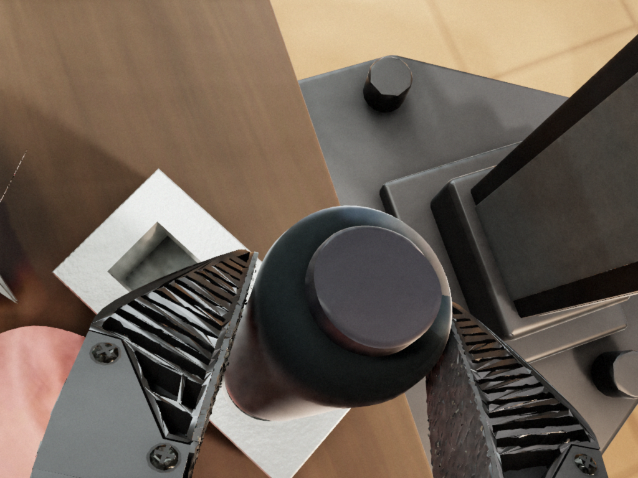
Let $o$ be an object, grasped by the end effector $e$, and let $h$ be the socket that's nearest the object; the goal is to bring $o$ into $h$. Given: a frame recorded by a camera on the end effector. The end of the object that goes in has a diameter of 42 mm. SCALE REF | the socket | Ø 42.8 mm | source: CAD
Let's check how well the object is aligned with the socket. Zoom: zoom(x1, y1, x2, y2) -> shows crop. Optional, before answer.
zoom(70, 168, 380, 478)
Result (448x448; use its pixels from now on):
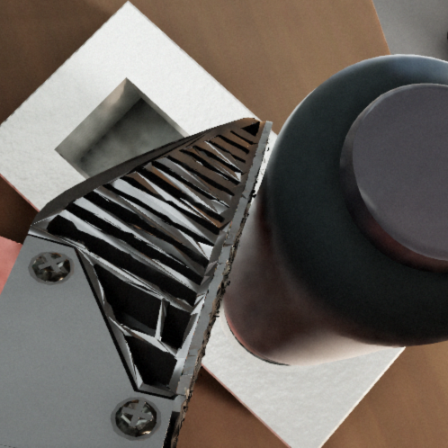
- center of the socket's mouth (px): (289, 296)
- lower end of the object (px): (288, 295)
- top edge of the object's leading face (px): (287, 230)
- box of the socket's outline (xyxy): [215, 223, 362, 372]
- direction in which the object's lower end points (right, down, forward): [-0.25, 0.34, 0.91]
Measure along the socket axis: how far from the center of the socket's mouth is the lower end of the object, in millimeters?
Can't tell exactly when looking along the axis: probably 0 to 27 mm. A side view would help.
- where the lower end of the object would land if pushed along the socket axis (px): (288, 296)
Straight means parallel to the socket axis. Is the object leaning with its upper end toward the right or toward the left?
Its upper end is leaning toward the right.
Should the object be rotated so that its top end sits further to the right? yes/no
no
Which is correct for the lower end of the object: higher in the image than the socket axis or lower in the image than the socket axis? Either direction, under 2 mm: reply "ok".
ok
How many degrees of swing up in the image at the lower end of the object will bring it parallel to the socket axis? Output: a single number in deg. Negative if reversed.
8.0
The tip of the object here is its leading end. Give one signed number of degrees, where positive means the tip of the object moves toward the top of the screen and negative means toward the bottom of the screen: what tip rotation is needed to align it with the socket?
8.0
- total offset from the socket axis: 0.3 mm
